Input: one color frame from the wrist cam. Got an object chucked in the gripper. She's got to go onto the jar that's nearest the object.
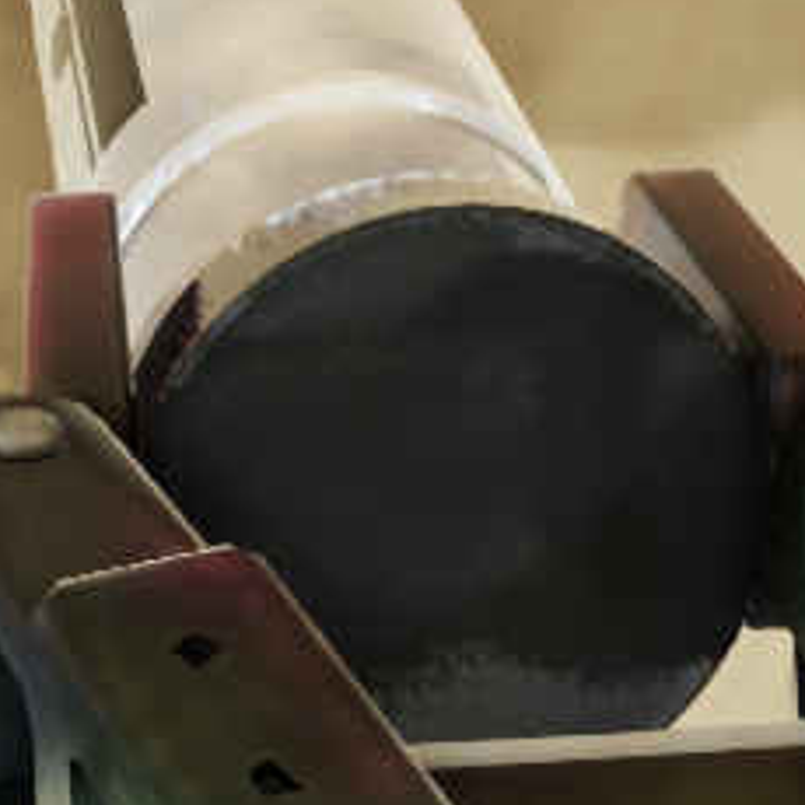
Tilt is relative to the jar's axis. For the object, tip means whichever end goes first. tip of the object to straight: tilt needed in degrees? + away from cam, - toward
-18°

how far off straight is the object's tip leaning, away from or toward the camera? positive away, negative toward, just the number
+18°
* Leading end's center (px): x=416, y=472
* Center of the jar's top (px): x=369, y=406

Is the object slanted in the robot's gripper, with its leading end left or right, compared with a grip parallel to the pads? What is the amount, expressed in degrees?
Left, 2°
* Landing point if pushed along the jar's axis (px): x=388, y=393

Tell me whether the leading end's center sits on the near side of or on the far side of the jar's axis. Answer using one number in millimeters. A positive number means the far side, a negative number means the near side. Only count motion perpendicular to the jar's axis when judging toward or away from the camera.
-0.6

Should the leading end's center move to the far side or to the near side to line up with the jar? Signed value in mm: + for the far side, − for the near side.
0.6
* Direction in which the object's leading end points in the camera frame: [-0.09, -0.26, 0.96]
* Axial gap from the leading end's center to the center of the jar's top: 10.1 mm
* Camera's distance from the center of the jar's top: 15.7 cm
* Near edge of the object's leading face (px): x=311, y=194

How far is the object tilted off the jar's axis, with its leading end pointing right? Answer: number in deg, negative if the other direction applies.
-6

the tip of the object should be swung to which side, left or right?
right
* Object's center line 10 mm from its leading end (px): x=448, y=518
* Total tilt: 18°
